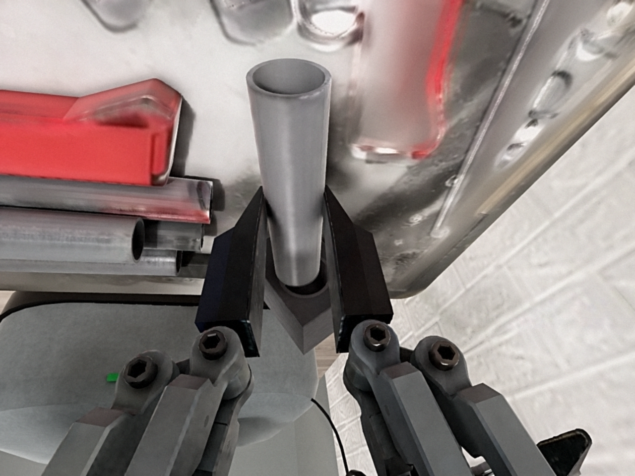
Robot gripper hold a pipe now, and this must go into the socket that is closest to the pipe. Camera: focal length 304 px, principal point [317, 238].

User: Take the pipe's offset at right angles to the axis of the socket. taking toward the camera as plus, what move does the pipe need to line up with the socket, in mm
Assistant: -6 mm
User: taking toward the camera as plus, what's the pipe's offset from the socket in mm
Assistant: +6 mm
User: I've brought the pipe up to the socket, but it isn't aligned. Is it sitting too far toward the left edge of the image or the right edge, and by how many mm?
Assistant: The left edge, 4 mm
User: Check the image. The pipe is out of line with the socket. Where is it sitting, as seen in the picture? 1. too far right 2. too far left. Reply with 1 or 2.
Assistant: 2
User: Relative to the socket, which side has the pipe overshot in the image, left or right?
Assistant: Left
